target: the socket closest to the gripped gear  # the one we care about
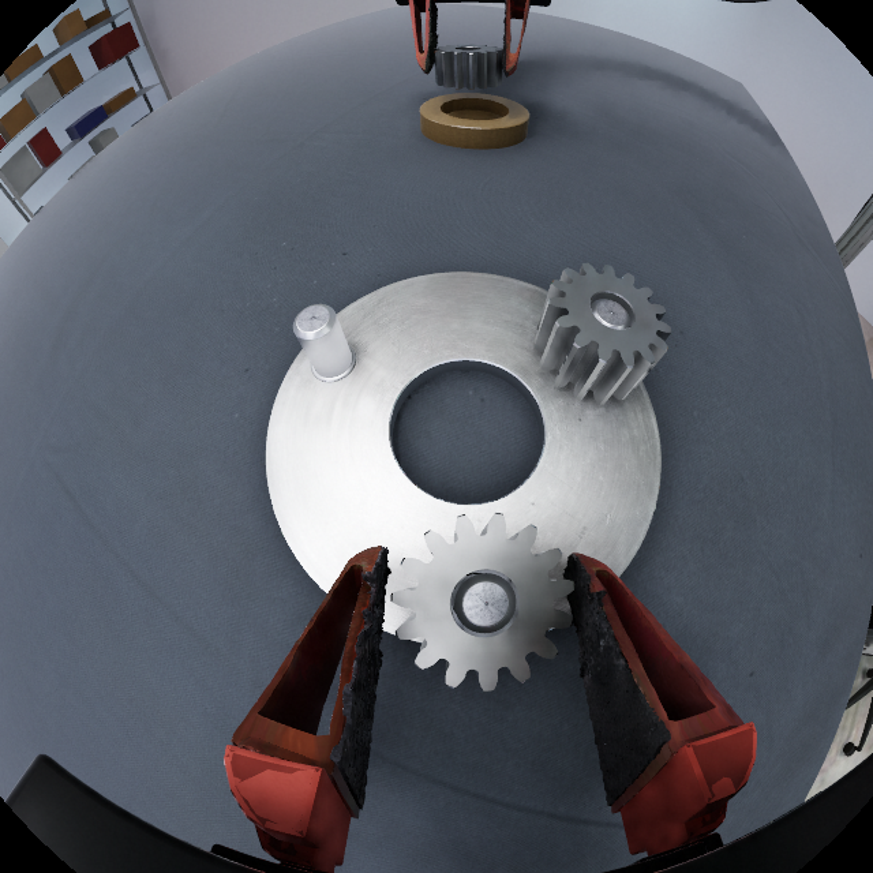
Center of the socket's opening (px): (474, 108)
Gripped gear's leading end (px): (469, 82)
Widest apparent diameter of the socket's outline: 69 px
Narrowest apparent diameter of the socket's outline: 22 px
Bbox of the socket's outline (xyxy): [440, 98, 509, 120]
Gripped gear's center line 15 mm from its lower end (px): (468, 62)
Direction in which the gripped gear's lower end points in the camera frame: [0.06, 0.41, 0.91]
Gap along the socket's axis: 23.9 mm
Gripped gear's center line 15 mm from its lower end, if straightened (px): (469, 62)
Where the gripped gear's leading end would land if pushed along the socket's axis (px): (468, 112)
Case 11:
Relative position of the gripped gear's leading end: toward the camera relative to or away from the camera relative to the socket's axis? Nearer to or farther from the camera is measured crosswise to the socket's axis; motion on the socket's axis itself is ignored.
Toward
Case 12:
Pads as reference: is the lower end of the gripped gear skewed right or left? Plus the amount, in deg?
0 degrees
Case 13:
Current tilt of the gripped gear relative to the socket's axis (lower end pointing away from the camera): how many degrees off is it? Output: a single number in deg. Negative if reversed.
-3
